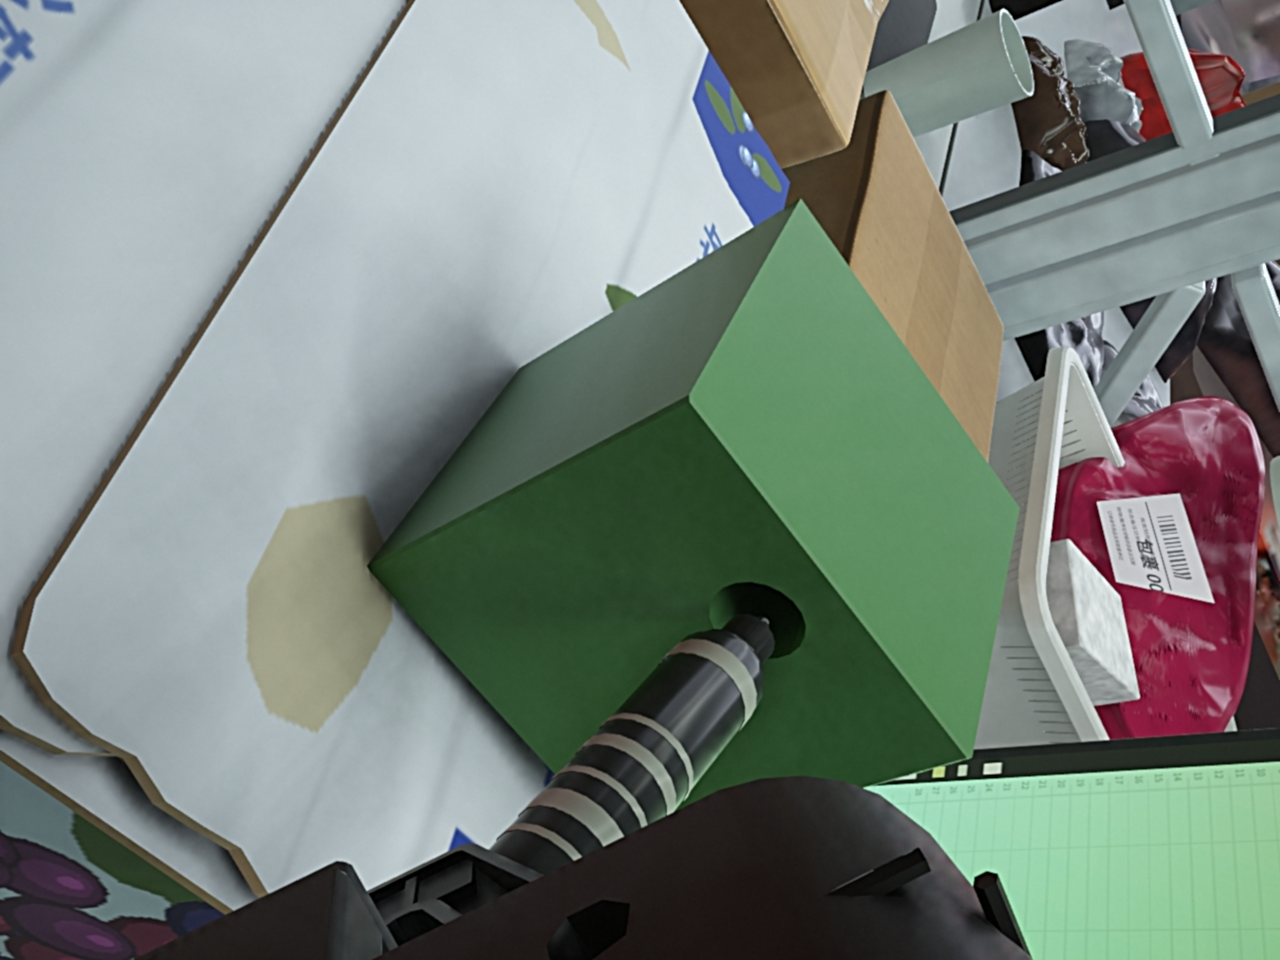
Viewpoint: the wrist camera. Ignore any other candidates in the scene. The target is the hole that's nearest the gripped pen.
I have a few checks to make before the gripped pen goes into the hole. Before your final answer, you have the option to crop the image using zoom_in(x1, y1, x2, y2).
zoom_in(490, 500, 950, 960)
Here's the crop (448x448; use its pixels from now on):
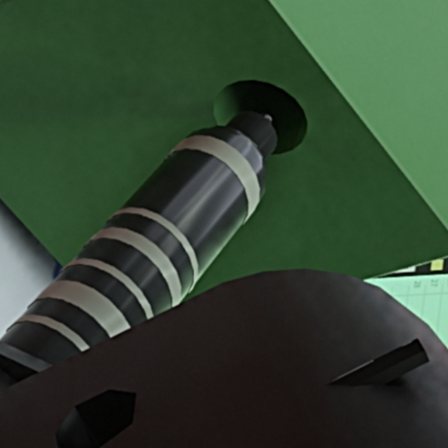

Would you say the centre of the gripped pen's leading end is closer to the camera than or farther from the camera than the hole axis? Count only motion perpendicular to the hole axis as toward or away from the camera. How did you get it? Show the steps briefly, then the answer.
Leading end at (267, 117), hole at (260, 117)
Gap along the axis ≈ 1.9 mm
Pushed straight in, it lands at (271, 108)
Its miss has a component of 13.3 px closer to the camera
Scale that way ≈ 5.33 px/mm
Offset = 13.3 / 5.33 = 2.5 mm
=> closer

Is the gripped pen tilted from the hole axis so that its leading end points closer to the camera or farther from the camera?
farther

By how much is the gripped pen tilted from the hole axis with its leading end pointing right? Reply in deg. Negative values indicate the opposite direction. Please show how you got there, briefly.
Leading end at (267, 117)
50 mm back along its center line: (62, 356)
If it were straight, that would be at (149, 417)
The difference has a component of 103.4 px left
At about 9.37 px/mm, that's 103.4 / 9.37 = 11.0 mm
Its back end leans asin(11.0 / 50) = 13° that way, so its leading end points right
=> +13

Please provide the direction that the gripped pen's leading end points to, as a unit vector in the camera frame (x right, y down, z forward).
[0.51, -0.44, 0.74]

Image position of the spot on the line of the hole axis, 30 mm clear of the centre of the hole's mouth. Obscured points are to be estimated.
(196, 277)
